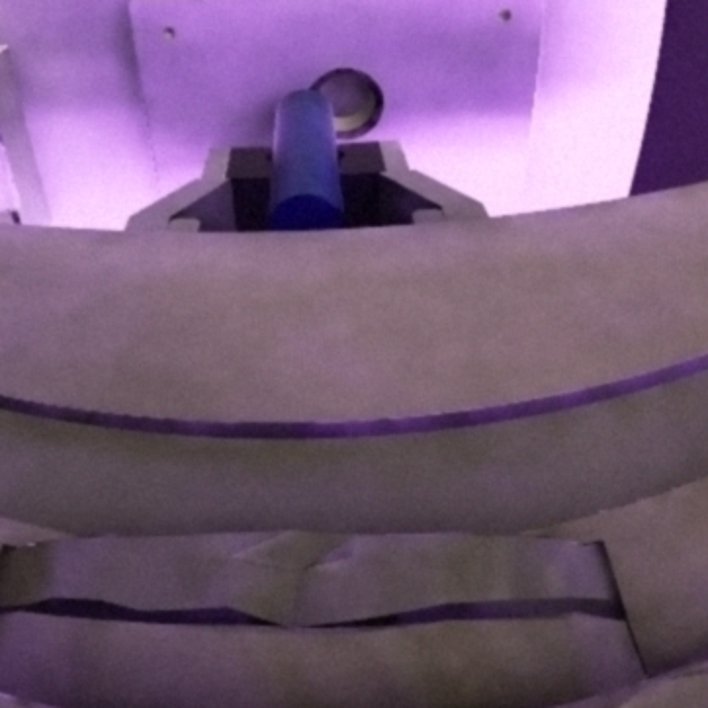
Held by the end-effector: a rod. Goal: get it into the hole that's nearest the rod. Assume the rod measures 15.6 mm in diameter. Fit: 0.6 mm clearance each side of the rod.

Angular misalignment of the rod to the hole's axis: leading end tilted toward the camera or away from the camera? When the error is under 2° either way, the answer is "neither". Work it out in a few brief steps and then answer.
Leading end at (304, 114)
30 mm back along its center line: (305, 175)
If it were straight, that would be at (305, 174)
The difference has a component of 0.7 px away from the camera
At about 3.61 px/mm, that's 0.7 / 3.61 = 0.2 mm
Its back end leans asin(0.2 / 30) = 0° that way
Final answer: neither
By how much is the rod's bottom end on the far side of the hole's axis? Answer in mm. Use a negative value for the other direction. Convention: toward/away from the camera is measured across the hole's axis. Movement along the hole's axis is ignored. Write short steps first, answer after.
Leading end at (304, 114), hole at (344, 105)
Gap along the axis ≈ 0.5 mm
Pushed straight in, it lands at (304, 113)
Its miss has a component of 4.5 px away from the camera
Scale that way ≈ 3.24 px/mm
Offset = 4.5 / 3.24 = 1.4 mm
Final answer: 1.4
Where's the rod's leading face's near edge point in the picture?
(301, 88)
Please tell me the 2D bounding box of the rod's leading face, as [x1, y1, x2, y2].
[276, 88, 332, 138]
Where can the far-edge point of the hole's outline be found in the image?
(345, 132)
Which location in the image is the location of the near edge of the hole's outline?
(342, 76)
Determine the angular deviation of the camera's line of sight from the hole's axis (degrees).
27
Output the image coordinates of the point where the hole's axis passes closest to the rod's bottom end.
(344, 105)
